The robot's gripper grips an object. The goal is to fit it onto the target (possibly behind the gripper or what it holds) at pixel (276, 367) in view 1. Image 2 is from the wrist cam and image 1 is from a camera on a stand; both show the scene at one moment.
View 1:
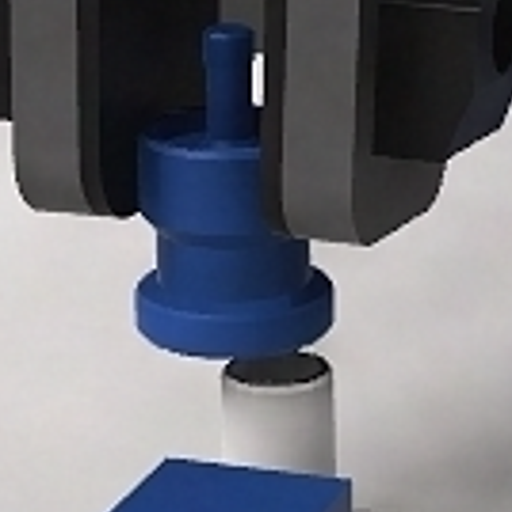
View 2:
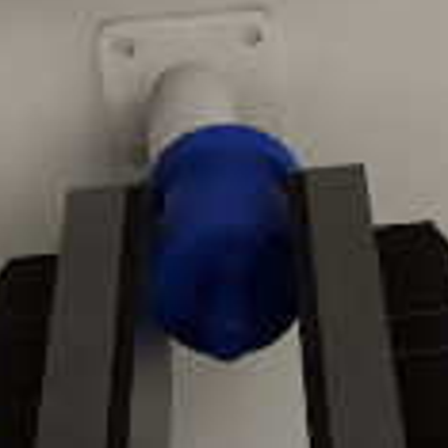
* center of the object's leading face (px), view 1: (235, 326)
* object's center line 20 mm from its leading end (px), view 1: (228, 62)
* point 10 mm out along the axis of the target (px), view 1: (272, 239)
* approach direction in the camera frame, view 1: [0.01, 0.93, 0.36]
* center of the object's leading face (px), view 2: (226, 191)
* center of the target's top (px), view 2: (191, 176)
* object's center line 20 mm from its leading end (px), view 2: (226, 326)
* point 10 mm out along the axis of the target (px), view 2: (190, 237)
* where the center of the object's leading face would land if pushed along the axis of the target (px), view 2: (225, 174)
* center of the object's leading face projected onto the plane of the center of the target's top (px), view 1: (236, 362)
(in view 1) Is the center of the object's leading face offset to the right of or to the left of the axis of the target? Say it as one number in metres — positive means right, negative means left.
-0.0029
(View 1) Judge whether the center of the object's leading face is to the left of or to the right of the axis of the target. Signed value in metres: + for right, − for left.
-0.0029
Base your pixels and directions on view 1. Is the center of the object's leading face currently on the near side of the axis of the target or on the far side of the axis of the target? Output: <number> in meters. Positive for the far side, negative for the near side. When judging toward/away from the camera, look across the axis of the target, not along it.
0.0013
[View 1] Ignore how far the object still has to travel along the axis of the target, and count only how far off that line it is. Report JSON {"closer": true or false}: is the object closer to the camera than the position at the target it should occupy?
{"closer": false}
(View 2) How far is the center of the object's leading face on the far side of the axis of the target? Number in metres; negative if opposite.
-0.0002
